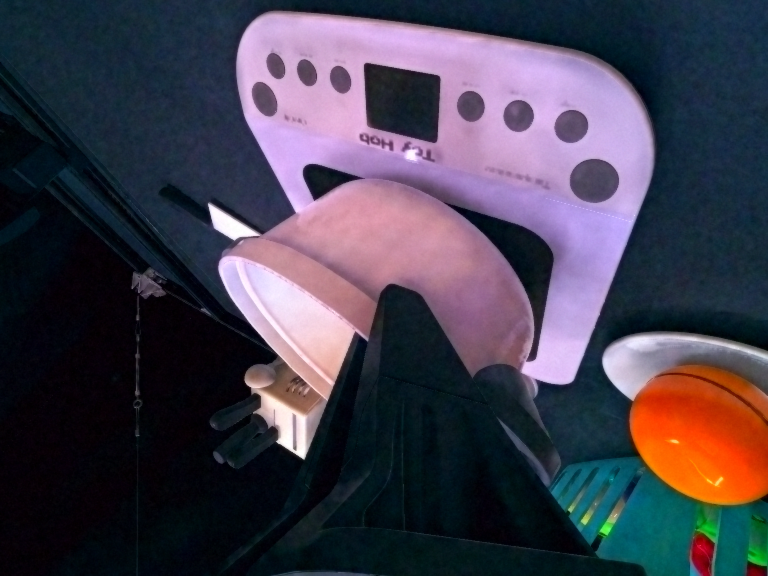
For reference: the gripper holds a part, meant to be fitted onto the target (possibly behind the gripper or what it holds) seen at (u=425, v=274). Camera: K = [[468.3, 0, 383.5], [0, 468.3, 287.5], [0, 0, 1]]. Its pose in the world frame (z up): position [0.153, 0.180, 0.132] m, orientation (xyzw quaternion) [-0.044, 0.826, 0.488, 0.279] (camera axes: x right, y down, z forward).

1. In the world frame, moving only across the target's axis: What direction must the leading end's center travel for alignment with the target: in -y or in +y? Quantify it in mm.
+y, 24.3 mm
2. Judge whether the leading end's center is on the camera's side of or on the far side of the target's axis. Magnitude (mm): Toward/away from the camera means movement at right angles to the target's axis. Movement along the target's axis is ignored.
Camera's side, 26.5 mm
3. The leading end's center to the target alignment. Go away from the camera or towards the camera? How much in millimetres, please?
Away, 26.5 mm
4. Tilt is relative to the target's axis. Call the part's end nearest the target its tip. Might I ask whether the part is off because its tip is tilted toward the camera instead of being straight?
No
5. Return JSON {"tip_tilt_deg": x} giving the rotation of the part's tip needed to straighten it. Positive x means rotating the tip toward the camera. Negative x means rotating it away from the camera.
{"tip_tilt_deg": 2}
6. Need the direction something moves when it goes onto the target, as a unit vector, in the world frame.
[0.00, 0.00, -1.00]
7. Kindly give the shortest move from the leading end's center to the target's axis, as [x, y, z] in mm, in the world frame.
[10.7, 24.3, 0.0]
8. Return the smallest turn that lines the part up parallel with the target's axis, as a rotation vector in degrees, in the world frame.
[-5, -6, 0]
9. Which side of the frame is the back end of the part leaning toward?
Left
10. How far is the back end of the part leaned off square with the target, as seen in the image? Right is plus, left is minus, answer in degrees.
-8°
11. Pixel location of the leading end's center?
(428, 272)
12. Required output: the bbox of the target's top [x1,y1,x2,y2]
[241, 118, 634, 395]
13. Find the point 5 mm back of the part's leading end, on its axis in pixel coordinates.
(421, 280)
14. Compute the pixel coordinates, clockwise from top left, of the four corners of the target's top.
(241, 118), (634, 224), (568, 395), (339, 295)
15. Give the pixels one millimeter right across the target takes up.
2.1
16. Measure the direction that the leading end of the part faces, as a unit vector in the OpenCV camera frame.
[0.61, -0.69, 0.40]
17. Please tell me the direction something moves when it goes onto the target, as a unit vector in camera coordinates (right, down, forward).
[0.50, -0.78, 0.37]
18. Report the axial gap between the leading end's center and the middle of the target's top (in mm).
11.3 mm
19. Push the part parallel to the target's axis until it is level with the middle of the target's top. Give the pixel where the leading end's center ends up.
(440, 252)
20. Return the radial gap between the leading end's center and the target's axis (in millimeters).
26.5 mm
